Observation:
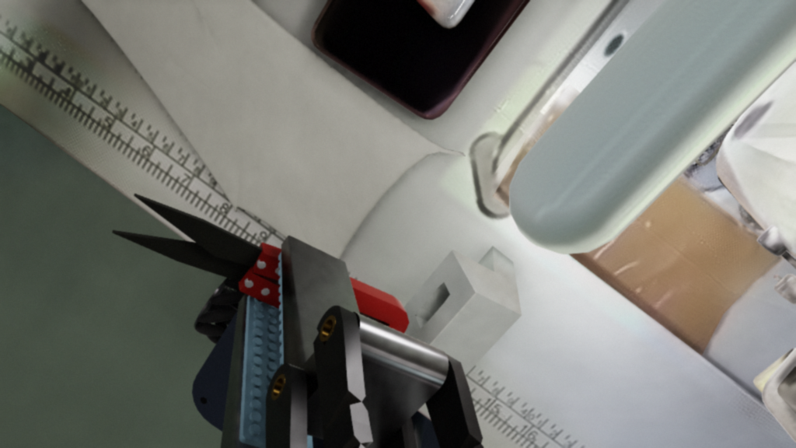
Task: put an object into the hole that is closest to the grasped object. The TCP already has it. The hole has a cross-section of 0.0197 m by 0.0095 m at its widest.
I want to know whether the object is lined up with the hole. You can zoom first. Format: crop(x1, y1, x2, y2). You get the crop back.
crop(310, 210, 500, 400)
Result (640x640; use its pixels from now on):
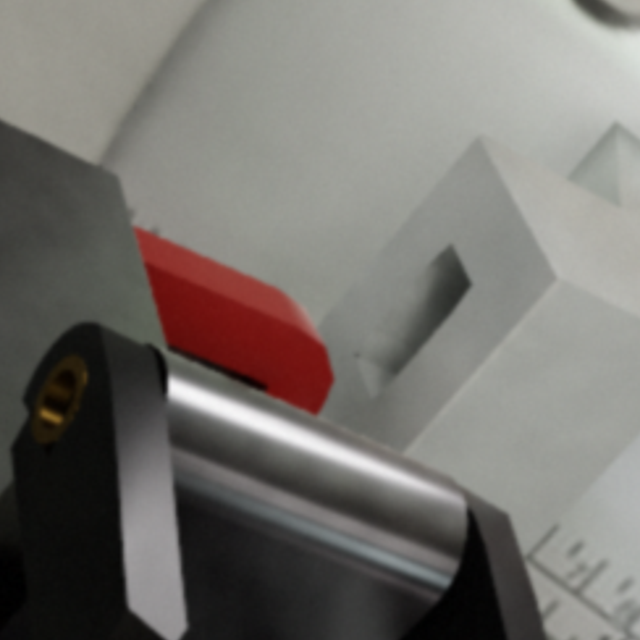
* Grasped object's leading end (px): [306, 395]
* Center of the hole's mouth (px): [411, 321]
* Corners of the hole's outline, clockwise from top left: [449, 239], [473, 287], [373, 403], [353, 352]
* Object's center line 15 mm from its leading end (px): [206, 354]
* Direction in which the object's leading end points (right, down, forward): [0.77, 0.40, 0.50]
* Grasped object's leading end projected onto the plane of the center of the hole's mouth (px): [367, 421]
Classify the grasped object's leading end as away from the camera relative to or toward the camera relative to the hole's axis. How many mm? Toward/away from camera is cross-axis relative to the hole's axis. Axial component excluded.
0 mm
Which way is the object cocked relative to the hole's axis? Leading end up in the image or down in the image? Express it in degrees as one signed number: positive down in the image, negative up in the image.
-1
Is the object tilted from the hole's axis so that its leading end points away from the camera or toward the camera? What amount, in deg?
Away, 2°
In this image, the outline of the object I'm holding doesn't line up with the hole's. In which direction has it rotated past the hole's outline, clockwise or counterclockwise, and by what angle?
Counterclockwise, 4°.
